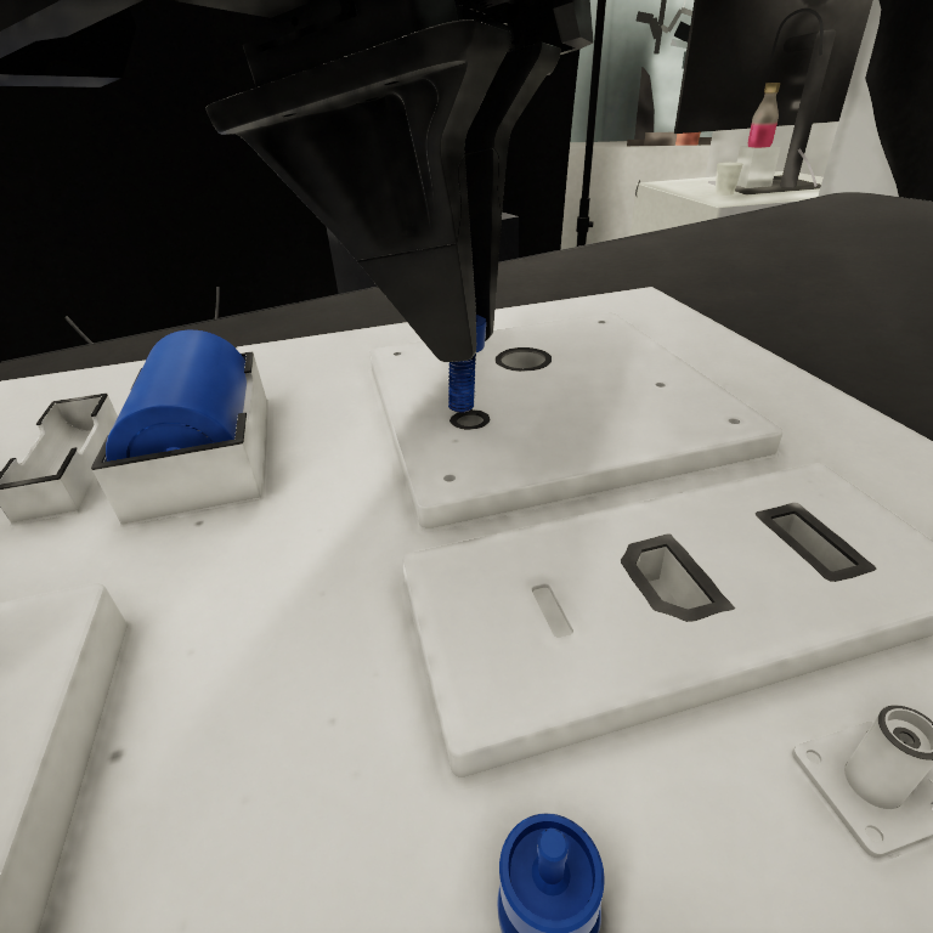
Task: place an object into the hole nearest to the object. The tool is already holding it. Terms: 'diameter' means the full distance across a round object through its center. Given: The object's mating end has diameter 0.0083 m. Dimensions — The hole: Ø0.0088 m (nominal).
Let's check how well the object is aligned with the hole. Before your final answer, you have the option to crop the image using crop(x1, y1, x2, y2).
crop(410, 330, 540, 460)
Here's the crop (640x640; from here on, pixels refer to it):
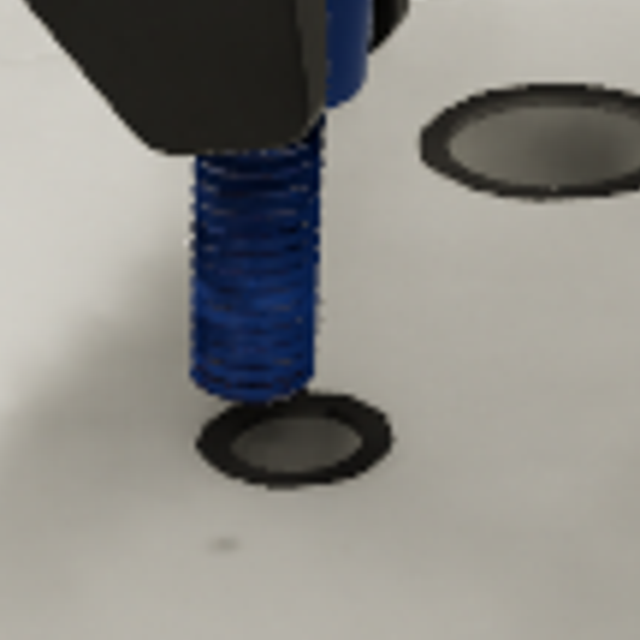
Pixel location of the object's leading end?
(252, 377)
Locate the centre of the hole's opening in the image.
(296, 437)
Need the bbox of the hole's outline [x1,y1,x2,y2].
[230, 404, 362, 472]
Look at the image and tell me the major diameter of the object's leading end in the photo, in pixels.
125 px
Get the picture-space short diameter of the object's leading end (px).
60 px
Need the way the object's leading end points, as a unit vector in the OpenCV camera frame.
[-0.04, 0.83, 0.56]
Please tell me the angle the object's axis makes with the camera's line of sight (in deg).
62°
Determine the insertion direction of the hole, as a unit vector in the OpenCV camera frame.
[0.05, 0.82, 0.57]
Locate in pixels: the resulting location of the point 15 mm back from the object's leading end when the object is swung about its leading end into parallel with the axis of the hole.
(239, 163)
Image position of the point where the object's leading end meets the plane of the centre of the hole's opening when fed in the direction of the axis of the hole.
(256, 438)
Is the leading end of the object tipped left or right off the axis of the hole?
Left
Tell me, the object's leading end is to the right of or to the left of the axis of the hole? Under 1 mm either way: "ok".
Left
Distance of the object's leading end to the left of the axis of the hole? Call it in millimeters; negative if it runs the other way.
2.6
